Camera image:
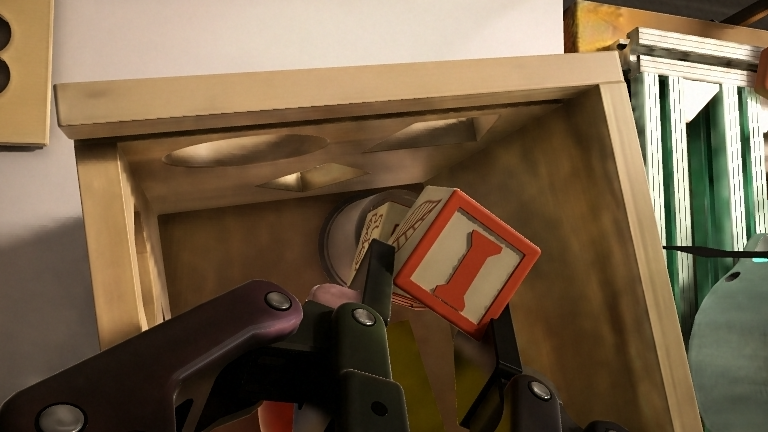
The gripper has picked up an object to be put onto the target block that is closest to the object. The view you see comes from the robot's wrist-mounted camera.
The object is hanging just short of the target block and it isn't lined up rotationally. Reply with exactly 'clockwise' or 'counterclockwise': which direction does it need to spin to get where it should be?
counterclockwise

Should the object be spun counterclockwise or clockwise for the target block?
Counterclockwise

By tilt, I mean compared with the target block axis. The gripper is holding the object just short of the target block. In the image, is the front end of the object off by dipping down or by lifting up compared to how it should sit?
up

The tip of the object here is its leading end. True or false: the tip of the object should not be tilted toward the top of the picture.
True

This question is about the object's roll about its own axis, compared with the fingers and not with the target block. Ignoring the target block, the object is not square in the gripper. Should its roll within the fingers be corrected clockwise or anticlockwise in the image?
Anticlockwise

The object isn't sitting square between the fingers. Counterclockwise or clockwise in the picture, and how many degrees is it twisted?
Clockwise, 12°

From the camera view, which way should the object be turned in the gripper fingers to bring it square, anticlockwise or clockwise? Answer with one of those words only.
anticlockwise

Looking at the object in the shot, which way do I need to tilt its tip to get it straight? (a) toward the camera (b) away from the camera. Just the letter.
a

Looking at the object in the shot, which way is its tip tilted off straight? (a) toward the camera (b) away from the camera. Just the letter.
b

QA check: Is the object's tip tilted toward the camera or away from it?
The tip is tilted 8° away from the camera.
